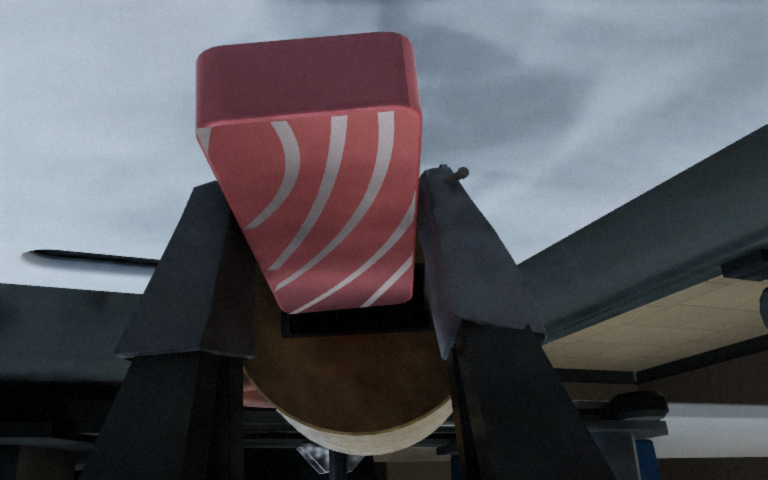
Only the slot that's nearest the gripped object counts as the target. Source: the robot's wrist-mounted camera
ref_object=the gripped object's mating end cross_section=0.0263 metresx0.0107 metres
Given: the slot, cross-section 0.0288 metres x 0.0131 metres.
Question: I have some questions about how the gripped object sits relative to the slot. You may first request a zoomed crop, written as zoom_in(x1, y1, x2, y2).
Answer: zoom_in(170, 0, 560, 390)
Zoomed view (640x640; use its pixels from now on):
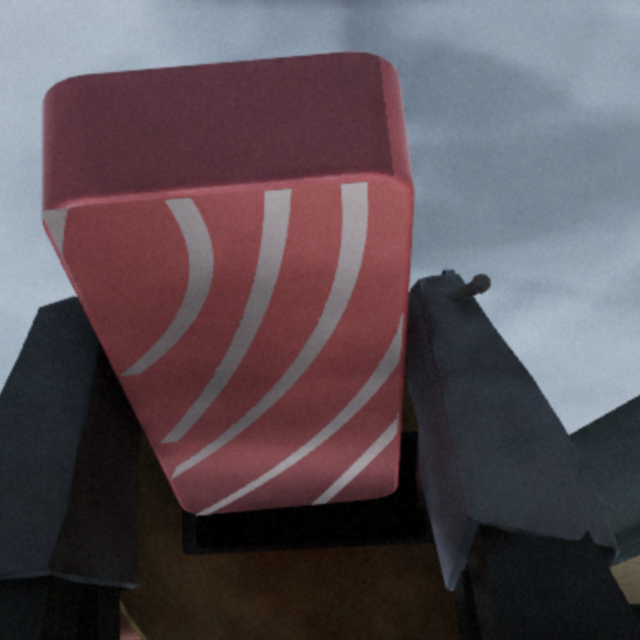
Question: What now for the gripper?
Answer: Turn the gripped object 3° clockwise, as seen from its tail end. Shift the gripped object 2.0 mm right and 2.8 mm towards the camera. Then push it straight in.
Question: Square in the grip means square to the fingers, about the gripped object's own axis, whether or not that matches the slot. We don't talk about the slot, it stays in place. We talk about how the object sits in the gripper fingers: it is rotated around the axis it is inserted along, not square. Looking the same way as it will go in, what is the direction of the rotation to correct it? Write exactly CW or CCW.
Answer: CW
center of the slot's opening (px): (309, 492)
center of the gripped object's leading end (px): (288, 467)
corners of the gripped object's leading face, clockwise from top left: (187, 436), (383, 418), (391, 499), (191, 517)
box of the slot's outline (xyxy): [196, 437, 427, 548]
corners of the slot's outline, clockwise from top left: (196, 448), (420, 437), (427, 536), (196, 548)
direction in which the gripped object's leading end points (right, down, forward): [0.02, 0.37, 0.93]
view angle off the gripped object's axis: 19°
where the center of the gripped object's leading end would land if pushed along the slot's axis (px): (290, 474)
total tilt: 1°
